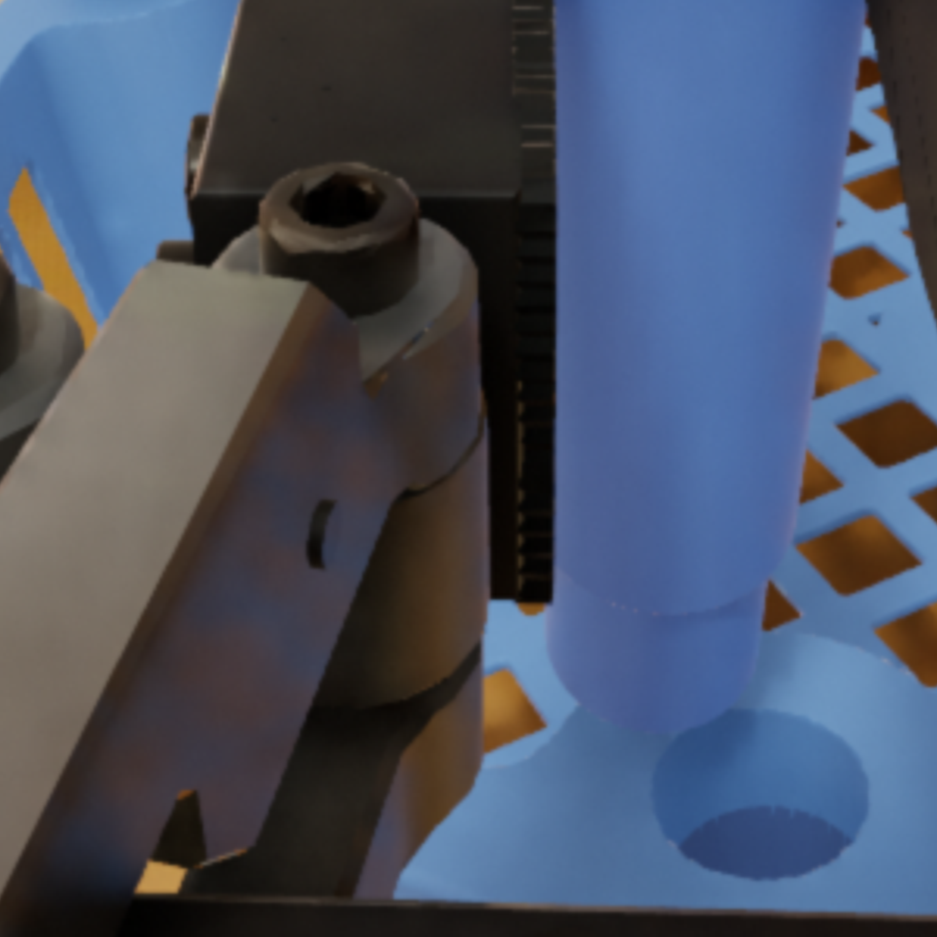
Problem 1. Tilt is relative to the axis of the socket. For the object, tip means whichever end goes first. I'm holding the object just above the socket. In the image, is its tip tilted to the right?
No
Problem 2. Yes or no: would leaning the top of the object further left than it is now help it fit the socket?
yes
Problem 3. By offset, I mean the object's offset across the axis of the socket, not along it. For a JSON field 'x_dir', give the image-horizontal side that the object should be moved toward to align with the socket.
right
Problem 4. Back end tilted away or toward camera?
toward
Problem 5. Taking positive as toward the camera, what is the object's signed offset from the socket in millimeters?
-1.1 mm
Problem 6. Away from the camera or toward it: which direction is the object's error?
Away from the camera.
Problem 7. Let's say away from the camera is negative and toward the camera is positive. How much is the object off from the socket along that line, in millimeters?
-1.1 mm
